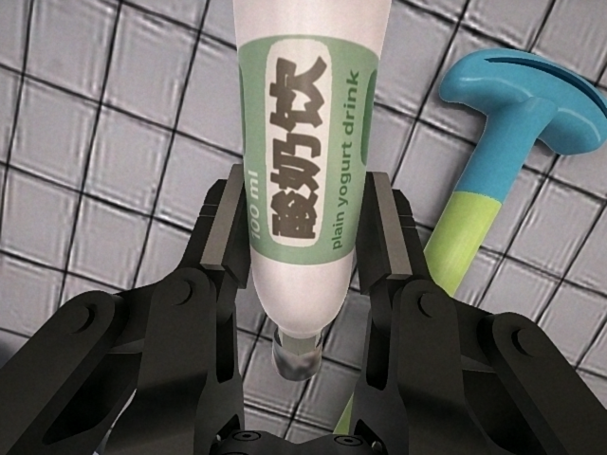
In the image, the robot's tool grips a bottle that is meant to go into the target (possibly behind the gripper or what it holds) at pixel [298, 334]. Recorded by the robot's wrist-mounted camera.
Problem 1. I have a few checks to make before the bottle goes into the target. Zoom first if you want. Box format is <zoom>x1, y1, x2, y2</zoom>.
<zoom>180, 180, 390, 390</zoom>
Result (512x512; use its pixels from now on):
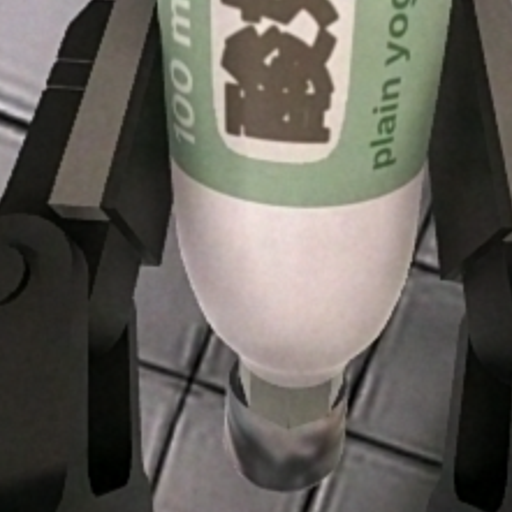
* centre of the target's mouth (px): (288, 377)
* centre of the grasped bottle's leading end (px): (291, 379)
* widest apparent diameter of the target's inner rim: 103 px
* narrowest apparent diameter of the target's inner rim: 68 px
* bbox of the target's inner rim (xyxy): [236, 347, 339, 415]
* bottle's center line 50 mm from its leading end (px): (301, 156)
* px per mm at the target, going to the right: 4.8
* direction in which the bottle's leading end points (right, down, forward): [-0.04, 0.91, 0.42]
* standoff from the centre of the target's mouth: 3.8 mm
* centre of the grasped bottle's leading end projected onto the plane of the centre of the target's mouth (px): (290, 396)
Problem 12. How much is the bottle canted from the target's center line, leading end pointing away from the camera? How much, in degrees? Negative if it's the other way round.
16.7
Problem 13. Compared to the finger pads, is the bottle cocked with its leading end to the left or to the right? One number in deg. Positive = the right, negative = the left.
0.8
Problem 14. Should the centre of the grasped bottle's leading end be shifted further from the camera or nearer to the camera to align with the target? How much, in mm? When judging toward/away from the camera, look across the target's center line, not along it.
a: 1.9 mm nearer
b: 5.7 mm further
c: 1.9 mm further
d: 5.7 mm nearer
b
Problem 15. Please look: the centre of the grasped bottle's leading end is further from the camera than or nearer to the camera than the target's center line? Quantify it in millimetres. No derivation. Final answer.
nearer, 5.7 mm
